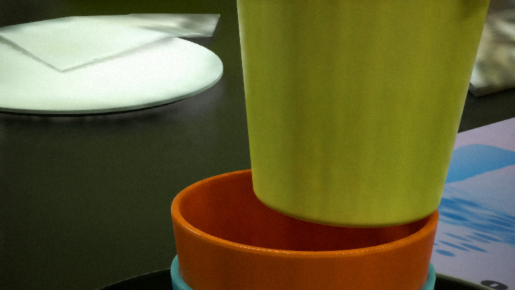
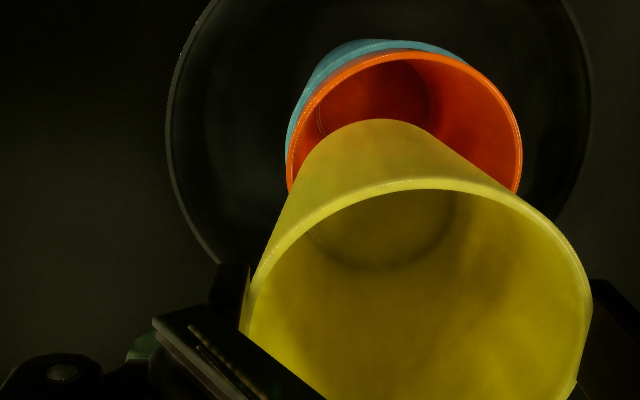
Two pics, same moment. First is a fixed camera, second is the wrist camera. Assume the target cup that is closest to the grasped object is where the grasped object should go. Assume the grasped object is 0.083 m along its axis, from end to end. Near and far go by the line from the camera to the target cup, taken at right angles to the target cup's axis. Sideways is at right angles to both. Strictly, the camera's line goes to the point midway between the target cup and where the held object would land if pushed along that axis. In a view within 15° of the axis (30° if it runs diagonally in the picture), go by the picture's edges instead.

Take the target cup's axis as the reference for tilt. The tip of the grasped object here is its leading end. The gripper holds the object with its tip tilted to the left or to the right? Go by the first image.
The tip is tilted to the left.

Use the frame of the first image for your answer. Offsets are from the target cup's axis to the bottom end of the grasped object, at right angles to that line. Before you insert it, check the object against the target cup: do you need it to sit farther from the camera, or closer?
Closer

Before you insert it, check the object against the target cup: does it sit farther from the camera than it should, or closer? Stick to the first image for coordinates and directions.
Farther

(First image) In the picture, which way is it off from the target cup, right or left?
right

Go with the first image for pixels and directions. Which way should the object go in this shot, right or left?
It should go left.
